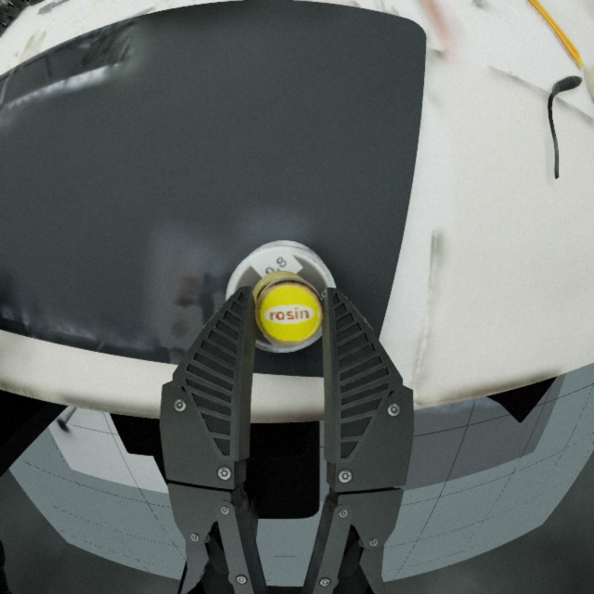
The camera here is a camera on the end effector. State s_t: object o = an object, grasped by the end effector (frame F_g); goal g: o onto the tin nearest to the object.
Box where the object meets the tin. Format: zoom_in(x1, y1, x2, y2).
zoom_in(240, 250, 360, 370)
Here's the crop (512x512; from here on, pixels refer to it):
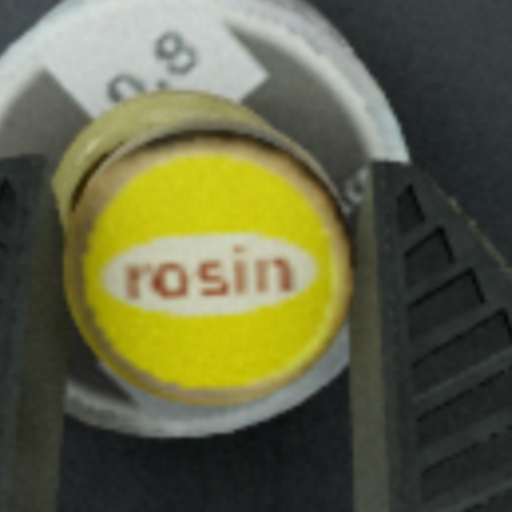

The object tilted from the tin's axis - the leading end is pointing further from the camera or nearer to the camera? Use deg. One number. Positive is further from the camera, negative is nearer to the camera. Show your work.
Leading end at (210, 252)
10 mm back along its center line: (208, 283)
If it were straight, that would be at (209, 282)
The difference has a component of 1.1 px further from the camera
At about 9.51 px/mm, that's 1.1 / 9.51 = 0.1 mm
Its tail end leans asin(0.1 / 10) = 1° that way, so its leading end points nearer to the camera
So: -1

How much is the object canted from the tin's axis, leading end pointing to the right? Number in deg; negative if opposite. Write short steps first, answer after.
Leading end at (210, 252)
10 mm back along its center line: (208, 283)
If it were straight, that would be at (209, 282)
The difference has a component of 1.0 px to the left
At about 10.1 px/mm, that's 1.0 / 10.1 = 0.1 mm
Its tail end leans asin(0.1 / 10) = 1° that way, so its leading end points to the right
So: 1

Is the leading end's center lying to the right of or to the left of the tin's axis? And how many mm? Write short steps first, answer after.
Leading end at (210, 252), tin at (174, 238)
Gap along the axis ≈ 3.2 mm
Pushed straight on, it lands at (211, 244)
Its miss has a component of 37.1 px to the right
Scale that way ≈ 9.16 px/mm
Offset = 37.1 / 9.16 = 4.1 mm
So: Right, 4.1 mm
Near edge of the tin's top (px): (184, 118)
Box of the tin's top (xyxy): [51, 118, 297, 352]
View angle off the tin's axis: 17 degrees
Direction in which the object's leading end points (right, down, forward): [0.00, -0.26, 0.96]
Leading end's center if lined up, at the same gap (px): (173, 247)
